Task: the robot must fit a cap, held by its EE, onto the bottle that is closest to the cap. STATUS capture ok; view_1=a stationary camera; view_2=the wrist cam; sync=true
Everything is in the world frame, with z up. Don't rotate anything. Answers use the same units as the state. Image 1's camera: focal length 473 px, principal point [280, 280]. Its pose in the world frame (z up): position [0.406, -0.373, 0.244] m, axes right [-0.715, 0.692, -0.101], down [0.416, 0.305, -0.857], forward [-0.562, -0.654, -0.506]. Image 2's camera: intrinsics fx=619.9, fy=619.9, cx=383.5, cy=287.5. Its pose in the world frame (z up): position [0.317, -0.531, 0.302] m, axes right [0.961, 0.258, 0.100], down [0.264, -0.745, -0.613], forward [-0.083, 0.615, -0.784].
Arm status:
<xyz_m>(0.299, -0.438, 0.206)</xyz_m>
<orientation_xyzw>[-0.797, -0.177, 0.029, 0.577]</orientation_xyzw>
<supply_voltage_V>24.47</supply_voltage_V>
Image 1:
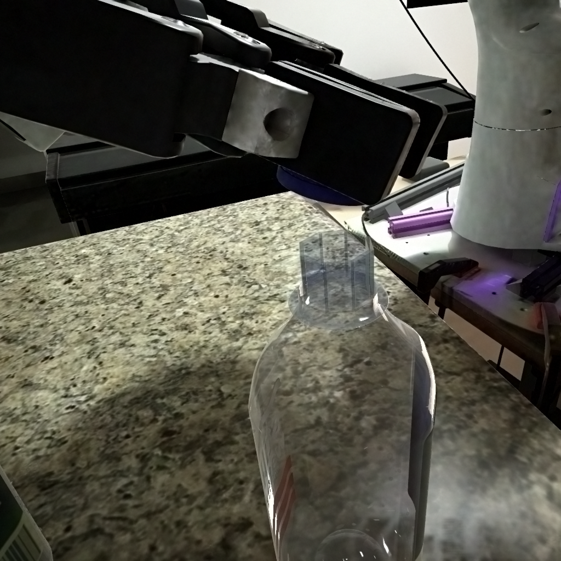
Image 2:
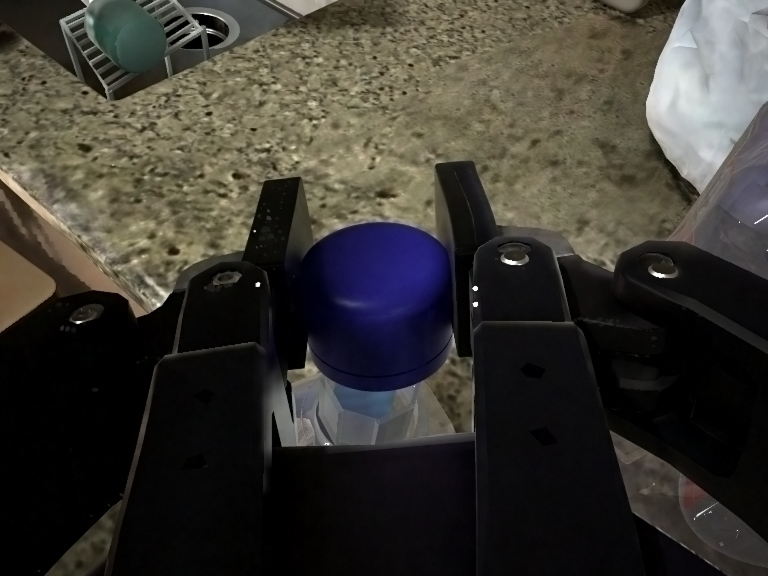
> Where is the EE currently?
(0.299, -0.438, 0.206)
